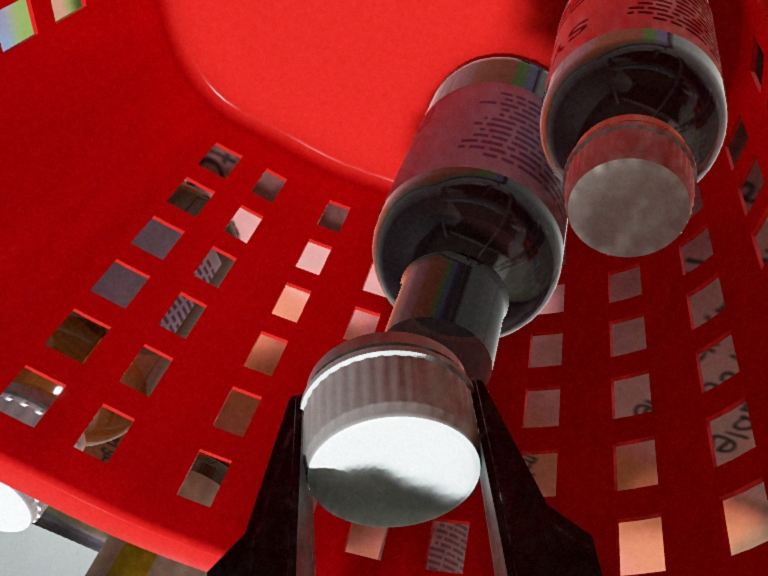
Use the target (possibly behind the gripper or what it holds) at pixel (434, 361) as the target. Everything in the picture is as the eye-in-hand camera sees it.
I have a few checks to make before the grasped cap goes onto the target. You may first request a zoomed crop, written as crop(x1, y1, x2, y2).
crop(240, 240, 550, 550)
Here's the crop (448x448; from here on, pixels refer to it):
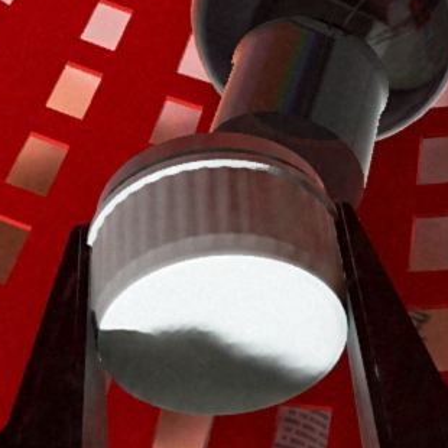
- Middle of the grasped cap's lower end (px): (212, 217)
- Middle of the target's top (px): (281, 175)
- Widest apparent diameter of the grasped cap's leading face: 235 px
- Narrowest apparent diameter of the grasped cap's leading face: 165 px
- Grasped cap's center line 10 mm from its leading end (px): (217, 279)
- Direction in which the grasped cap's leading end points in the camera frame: [-0.06, -0.62, 0.78]
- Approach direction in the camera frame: [0.25, -0.62, 0.74]
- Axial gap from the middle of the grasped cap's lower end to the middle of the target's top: 12.2 mm
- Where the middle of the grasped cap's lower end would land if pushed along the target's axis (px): (235, 150)

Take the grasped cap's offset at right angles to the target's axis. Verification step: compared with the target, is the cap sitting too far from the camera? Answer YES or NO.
NO

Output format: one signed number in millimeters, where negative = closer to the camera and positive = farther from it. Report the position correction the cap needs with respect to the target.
1.8

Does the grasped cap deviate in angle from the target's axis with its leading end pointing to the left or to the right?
Left

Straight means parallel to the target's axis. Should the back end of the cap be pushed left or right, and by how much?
Left, 17°

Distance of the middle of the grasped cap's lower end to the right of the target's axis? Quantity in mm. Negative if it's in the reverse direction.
-6.7

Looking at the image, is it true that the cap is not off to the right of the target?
Yes

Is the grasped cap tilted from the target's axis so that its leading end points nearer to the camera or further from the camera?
Further
